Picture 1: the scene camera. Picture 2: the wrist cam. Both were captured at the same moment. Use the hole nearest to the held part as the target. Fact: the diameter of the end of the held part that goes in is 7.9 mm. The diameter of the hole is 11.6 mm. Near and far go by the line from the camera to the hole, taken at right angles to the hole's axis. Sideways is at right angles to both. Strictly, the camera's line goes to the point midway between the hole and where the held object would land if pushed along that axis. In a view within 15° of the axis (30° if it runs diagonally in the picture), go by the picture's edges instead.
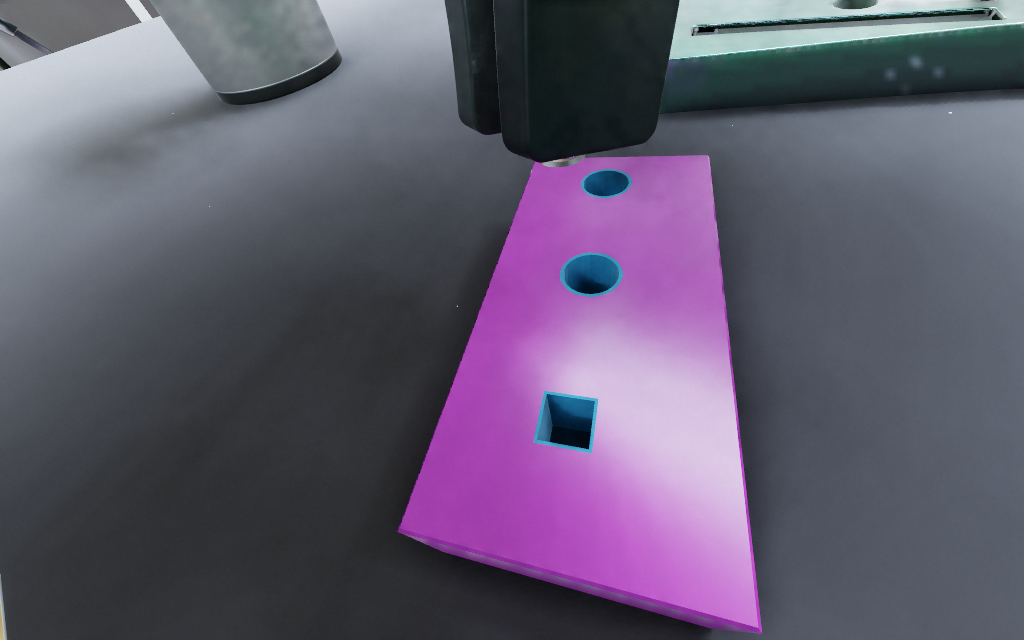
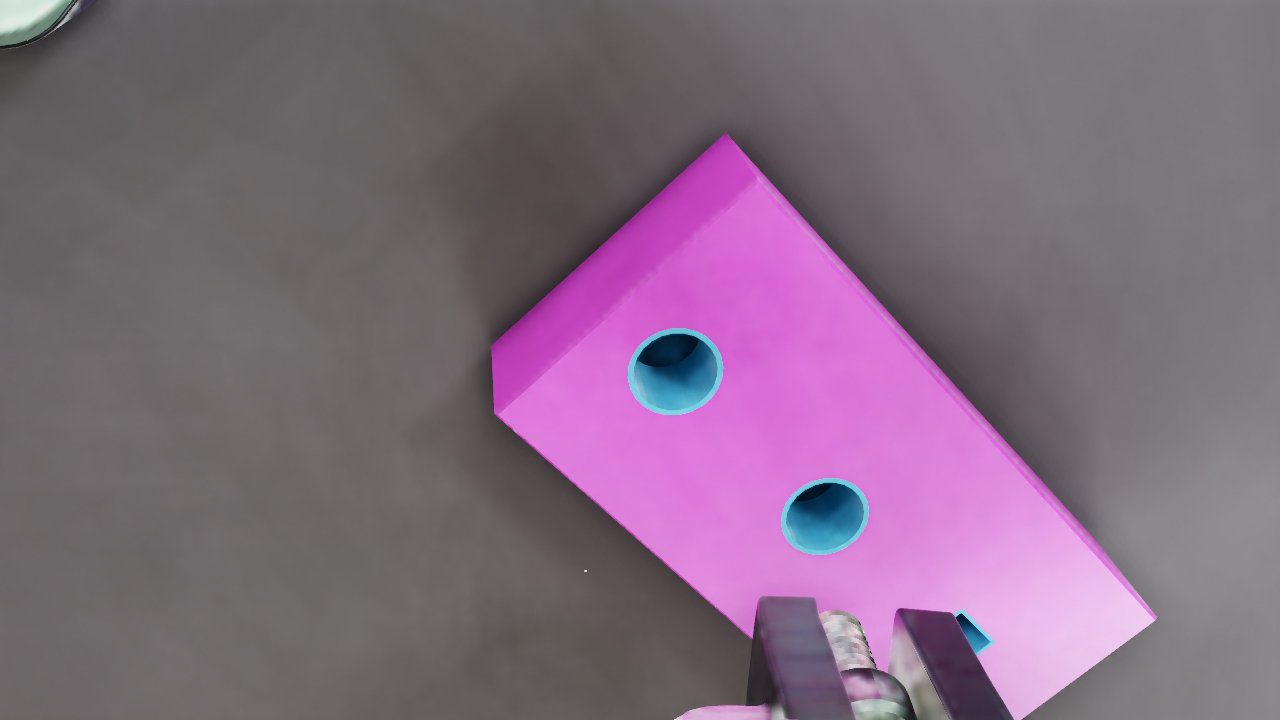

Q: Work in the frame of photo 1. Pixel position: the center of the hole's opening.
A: (590, 273)
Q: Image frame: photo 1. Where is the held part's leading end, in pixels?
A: (561, 156)
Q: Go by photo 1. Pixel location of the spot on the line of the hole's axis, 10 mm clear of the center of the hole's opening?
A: (591, 237)
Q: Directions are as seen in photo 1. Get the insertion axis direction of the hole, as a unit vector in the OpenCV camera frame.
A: [0.16, 0.61, 0.78]
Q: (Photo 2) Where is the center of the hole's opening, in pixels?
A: (825, 517)
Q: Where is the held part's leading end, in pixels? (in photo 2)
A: (833, 636)
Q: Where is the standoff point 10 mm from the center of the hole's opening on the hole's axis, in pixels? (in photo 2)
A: (842, 554)
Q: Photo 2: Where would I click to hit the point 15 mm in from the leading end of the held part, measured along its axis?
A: (855, 706)
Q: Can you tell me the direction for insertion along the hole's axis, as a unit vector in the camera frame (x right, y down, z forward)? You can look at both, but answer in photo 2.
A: [-0.12, -0.42, 0.90]
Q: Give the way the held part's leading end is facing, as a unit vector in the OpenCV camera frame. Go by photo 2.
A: [-0.04, -0.36, 0.93]
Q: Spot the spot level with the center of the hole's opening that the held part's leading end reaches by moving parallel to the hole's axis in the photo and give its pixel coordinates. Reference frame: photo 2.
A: (789, 530)
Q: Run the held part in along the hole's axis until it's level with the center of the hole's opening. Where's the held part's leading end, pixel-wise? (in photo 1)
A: (568, 265)
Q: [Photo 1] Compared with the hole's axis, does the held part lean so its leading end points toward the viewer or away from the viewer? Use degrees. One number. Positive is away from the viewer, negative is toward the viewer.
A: -6
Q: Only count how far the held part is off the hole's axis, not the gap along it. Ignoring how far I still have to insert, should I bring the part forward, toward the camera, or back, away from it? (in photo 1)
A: I should bring it forward.
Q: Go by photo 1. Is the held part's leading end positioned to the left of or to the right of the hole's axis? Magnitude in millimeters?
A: left, 5 mm
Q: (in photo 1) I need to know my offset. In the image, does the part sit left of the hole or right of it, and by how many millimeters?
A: Left of it, 5 mm
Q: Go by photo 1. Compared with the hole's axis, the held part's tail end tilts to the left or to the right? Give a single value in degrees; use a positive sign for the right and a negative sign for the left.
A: 0
